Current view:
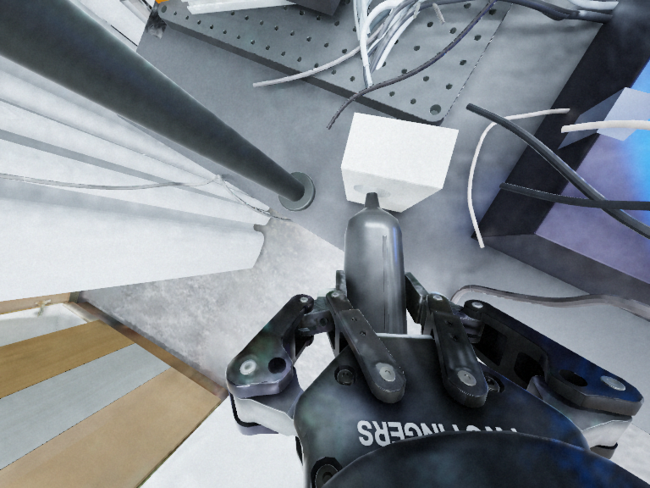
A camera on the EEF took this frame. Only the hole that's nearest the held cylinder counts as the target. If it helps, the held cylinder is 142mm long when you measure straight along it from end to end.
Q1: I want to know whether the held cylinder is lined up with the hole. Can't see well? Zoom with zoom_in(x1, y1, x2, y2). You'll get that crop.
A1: zoom_in(270, 150, 440, 320)
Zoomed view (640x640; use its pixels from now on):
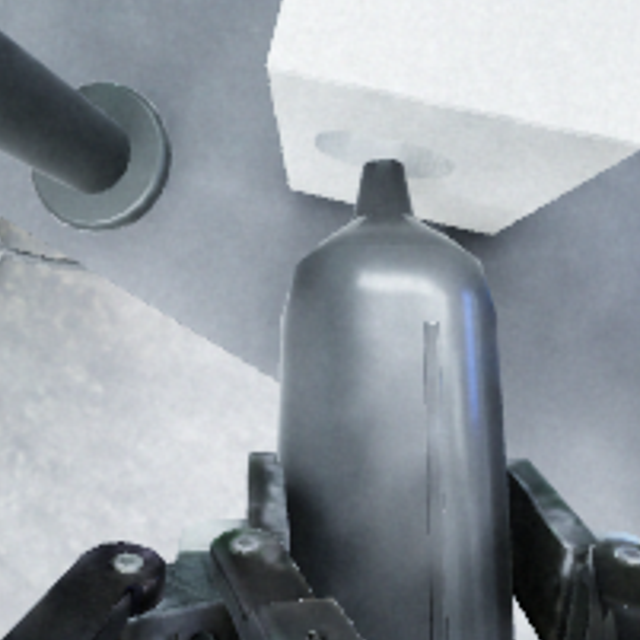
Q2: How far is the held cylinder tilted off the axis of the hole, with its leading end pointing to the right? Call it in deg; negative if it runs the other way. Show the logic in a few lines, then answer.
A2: Leading end at [382, 168]
50 mm back along its center line: [384, 380]
If it were straight, that would be at [327, 376]
The difference has a component of 54.9 px to the right
At about 4.49 px/mm, that's 54.9 / 4.49 = 12.2 mm
Its tail end leans asin(12.2 / 50) = 14° that way, so its leading end points to the left
Answer: -14
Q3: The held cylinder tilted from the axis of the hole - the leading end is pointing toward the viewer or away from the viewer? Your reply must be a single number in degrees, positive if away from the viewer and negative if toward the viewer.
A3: 13
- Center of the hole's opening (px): [382, 156]
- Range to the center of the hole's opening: 18.7 cm
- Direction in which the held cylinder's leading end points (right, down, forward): [0.04, -0.98, 0.20]
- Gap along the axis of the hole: 2.7 mm
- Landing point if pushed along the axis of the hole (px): [385, 156]
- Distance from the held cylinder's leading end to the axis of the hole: 0.8 mm
